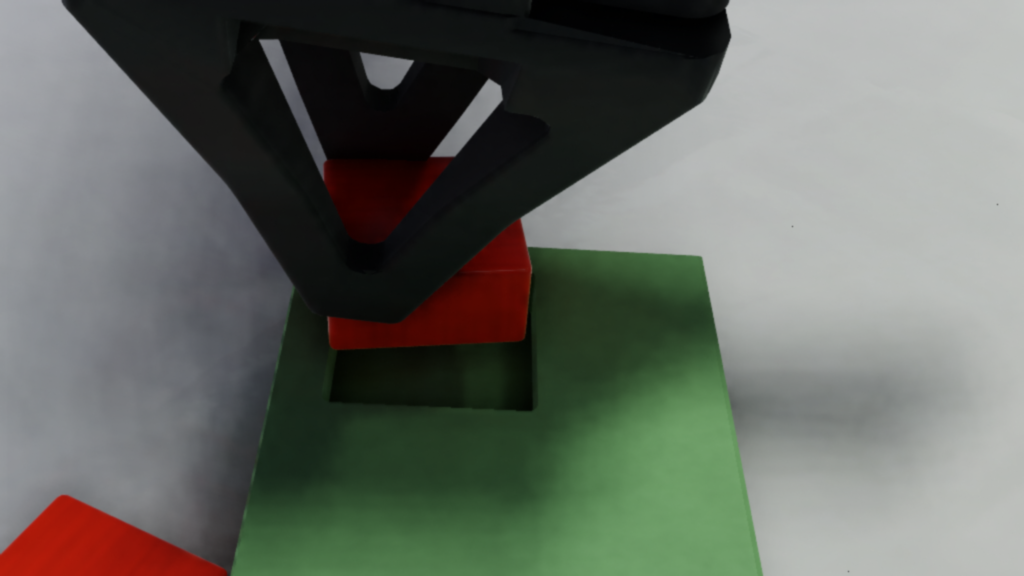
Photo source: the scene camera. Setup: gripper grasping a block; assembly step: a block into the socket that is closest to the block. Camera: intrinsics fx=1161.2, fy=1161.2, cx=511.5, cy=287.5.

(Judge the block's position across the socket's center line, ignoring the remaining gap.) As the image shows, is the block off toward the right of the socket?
No
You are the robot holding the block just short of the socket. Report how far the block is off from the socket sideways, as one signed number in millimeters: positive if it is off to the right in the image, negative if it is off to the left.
-2 mm
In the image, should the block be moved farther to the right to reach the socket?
Yes
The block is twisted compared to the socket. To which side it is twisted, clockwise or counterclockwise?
Counterclockwise
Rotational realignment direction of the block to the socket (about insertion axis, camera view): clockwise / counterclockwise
clockwise
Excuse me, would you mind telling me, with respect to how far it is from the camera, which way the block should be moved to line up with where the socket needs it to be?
Nearer the camera
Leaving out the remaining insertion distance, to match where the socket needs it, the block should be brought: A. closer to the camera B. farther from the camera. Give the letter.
A
